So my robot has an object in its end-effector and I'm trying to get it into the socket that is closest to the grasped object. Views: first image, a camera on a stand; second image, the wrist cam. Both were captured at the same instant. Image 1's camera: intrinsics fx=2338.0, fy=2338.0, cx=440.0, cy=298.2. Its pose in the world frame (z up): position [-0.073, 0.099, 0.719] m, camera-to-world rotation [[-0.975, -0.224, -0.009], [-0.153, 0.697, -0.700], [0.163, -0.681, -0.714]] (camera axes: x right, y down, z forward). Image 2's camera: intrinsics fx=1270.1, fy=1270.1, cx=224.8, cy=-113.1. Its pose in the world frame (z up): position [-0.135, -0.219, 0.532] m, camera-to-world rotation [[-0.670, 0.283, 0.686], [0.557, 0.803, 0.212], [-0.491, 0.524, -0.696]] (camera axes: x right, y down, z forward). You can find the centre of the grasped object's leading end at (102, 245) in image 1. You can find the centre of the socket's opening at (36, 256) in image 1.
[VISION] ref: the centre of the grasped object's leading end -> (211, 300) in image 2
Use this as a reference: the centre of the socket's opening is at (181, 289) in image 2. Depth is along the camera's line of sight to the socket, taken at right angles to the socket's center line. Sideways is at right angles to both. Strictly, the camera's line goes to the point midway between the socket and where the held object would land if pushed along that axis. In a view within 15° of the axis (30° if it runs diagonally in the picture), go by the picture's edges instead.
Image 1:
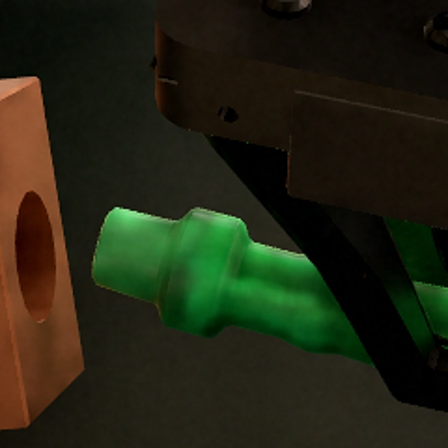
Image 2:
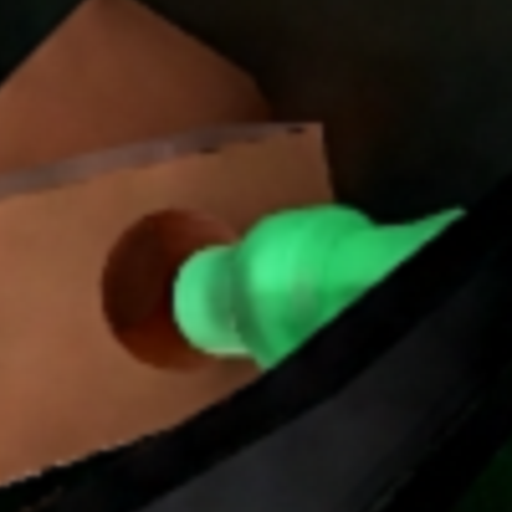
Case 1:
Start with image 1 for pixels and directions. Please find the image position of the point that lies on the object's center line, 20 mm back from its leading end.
(227, 278)
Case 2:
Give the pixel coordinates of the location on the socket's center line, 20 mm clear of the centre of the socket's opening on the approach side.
(160, 246)
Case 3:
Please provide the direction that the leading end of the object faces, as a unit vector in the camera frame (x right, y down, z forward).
[-0.97, -0.26, 0.02]
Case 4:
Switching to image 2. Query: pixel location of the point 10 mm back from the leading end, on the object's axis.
(275, 298)
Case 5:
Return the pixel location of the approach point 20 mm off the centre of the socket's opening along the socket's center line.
(254, 309)
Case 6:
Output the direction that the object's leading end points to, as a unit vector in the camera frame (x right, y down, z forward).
[-0.70, 0.25, 0.67]
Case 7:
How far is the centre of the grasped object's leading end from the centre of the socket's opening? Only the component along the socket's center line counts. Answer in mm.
11 mm
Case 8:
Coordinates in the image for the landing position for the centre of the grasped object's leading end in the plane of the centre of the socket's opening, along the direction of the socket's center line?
(174, 290)
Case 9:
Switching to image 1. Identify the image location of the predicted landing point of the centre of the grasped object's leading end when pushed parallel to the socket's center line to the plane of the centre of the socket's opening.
(35, 250)
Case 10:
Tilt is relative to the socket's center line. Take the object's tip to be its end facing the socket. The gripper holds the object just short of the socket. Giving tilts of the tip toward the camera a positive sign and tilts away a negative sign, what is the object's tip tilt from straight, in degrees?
+7.0°
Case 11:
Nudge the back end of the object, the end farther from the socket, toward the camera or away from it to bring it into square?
Toward the camera
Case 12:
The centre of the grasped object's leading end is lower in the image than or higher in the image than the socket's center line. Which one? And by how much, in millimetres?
1 mm higher
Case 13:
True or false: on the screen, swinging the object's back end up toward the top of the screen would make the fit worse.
False
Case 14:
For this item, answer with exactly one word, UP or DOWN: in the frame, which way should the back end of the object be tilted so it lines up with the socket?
UP
